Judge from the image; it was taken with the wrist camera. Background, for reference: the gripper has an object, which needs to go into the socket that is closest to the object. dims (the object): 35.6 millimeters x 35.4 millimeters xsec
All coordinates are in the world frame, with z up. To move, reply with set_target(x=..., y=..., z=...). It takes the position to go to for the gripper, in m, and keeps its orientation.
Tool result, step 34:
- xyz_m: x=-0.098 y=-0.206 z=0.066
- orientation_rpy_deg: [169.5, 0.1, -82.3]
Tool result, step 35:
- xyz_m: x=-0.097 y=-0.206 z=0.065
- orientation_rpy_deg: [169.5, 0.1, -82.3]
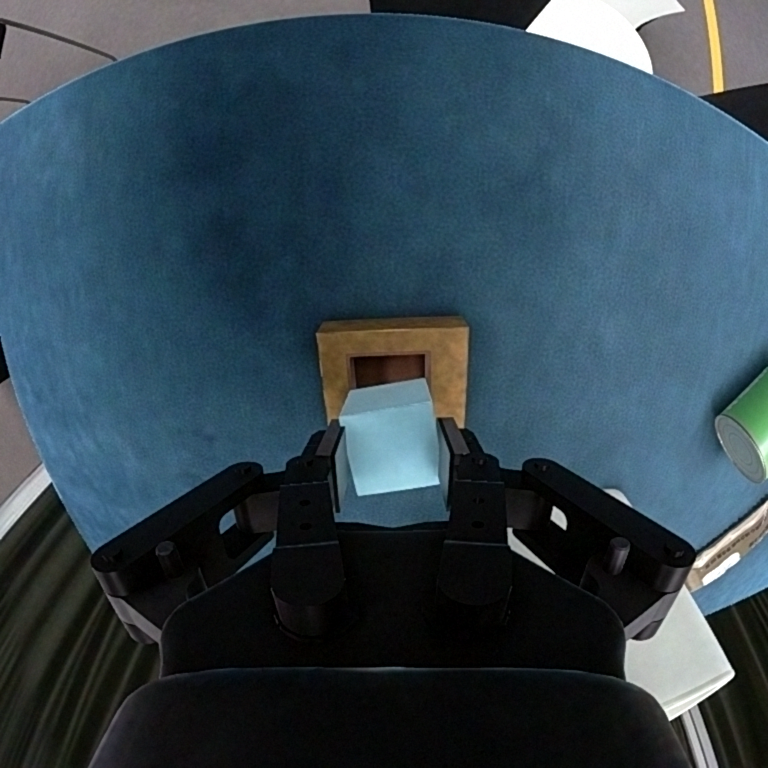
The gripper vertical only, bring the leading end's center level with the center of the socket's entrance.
set_target(x=-0.097, y=-0.206, z=0.050)
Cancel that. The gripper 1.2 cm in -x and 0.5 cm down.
set_target(x=-0.109, y=-0.206, z=0.060)
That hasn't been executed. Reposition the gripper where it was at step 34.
set_target(x=-0.098, y=-0.206, z=0.066)
